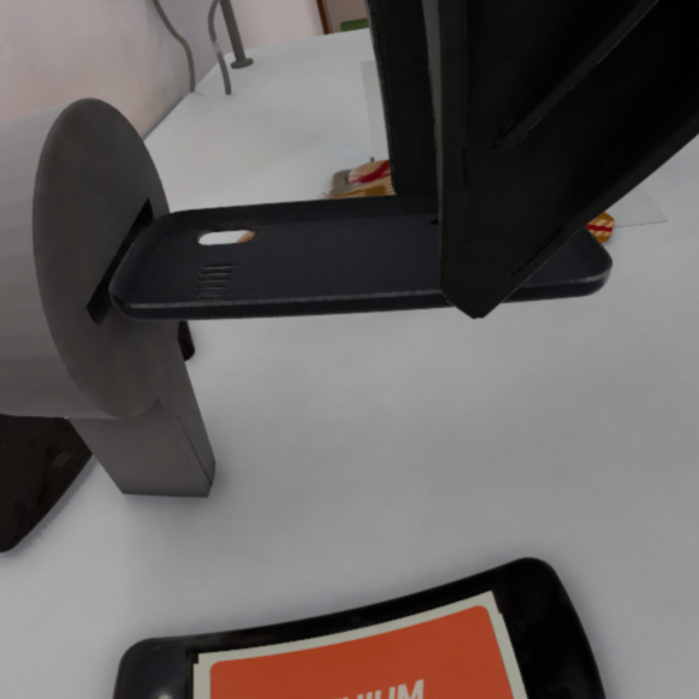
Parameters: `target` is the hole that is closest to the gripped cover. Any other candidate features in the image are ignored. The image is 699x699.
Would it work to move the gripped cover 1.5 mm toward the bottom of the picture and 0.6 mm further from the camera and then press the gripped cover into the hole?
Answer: No. That move goes the wrong way. Tilt the gripped cover's rear end 4.1° toward the top of the picture and 4.1° nearer to the camera, pivoting on its leading end. Roll it 4.9° anticlockwise, as seen from its rear end. Shift the gripped cover 1.5 mm toward the top of the picture and 0.6 mm further from the camera. Then guide it straight in.
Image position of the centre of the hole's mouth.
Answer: (126, 255)
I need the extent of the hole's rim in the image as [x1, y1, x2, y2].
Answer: [89, 199, 153, 324]
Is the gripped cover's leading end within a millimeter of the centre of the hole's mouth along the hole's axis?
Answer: Yes
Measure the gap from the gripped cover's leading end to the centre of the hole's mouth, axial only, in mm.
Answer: 0.7 mm
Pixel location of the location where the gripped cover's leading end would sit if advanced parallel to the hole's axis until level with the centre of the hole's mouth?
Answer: (126, 261)
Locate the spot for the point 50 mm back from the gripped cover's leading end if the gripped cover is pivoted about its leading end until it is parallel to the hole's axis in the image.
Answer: (320, 235)
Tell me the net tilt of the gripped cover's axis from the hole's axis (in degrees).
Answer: 5.8°
